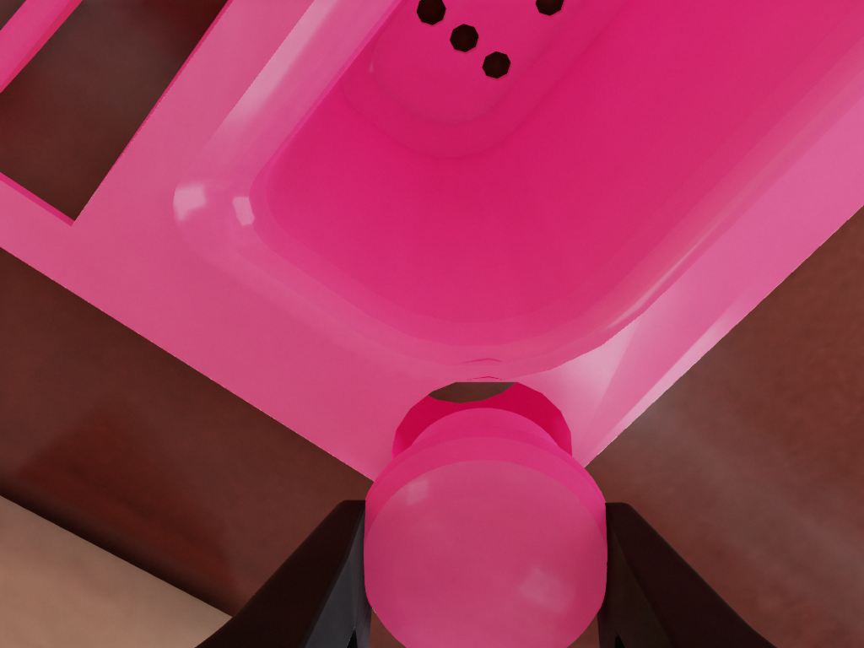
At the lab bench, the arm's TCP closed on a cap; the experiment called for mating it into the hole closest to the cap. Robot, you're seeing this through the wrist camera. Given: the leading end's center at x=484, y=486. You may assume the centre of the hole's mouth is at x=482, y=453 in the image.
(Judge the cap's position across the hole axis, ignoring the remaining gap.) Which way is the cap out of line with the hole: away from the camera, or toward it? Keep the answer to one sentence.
It is out of line away from the camera.
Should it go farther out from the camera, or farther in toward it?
Farther in toward the camera, 2 mm.
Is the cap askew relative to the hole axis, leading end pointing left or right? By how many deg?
Right, 4°
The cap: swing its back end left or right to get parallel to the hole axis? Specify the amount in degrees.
Right, 4°
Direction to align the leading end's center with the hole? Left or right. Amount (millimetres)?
0 mm
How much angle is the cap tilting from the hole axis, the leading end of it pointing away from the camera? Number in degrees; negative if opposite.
10
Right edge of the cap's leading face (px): x=569, y=475
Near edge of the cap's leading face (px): x=472, y=408
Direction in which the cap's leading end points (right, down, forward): [0.05, -0.31, 0.95]
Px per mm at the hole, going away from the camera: 6.2
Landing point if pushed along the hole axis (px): x=480, y=463
